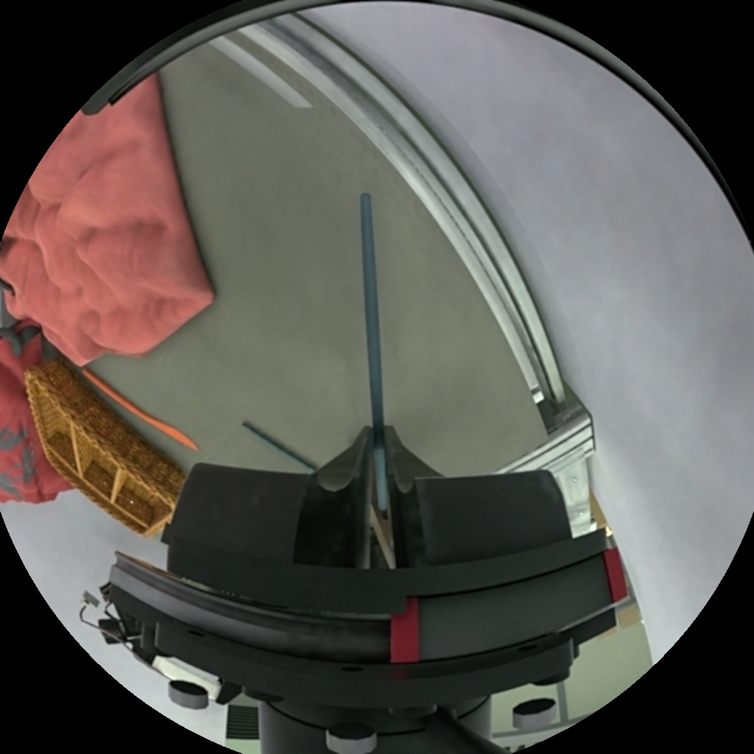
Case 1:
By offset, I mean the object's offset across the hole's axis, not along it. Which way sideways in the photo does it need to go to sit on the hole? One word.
right
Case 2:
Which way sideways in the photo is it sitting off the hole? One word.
left
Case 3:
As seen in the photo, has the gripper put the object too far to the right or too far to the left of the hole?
It has put it too far to the left.
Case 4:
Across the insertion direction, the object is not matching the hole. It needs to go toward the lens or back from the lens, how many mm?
Toward the lens, 6.1 mm.
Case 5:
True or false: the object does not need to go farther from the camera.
True
